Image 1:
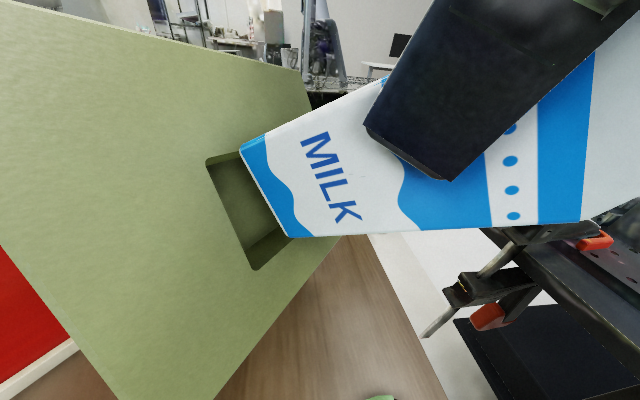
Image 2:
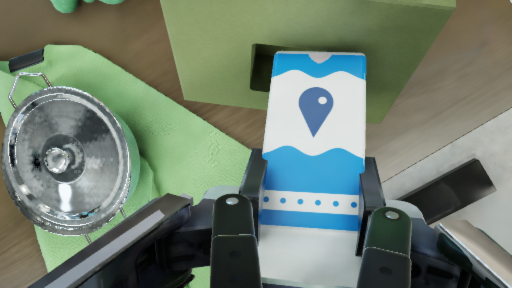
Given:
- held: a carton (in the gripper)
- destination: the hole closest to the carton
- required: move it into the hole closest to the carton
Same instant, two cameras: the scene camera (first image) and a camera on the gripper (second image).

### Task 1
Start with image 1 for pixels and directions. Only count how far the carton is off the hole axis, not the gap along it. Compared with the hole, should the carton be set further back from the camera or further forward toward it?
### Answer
Further forward
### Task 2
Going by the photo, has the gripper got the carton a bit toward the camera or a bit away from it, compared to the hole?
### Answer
A bit away from the camera, 11.1 mm.
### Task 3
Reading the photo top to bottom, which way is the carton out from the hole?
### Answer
Toward the top
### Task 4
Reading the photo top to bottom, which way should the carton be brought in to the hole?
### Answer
Toward the bottom
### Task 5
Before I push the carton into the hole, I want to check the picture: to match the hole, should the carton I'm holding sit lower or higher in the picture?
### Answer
lower
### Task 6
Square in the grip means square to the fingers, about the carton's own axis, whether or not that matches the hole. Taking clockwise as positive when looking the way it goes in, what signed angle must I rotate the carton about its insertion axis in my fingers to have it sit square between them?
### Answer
4°
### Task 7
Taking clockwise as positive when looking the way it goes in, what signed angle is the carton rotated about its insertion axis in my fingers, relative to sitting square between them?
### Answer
-4°
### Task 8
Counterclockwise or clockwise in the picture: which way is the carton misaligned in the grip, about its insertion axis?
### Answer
counterclockwise
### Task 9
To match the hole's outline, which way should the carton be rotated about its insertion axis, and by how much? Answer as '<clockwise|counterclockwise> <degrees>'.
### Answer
clockwise 10
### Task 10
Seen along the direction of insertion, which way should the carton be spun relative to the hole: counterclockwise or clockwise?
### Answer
It should be spun clockwise.
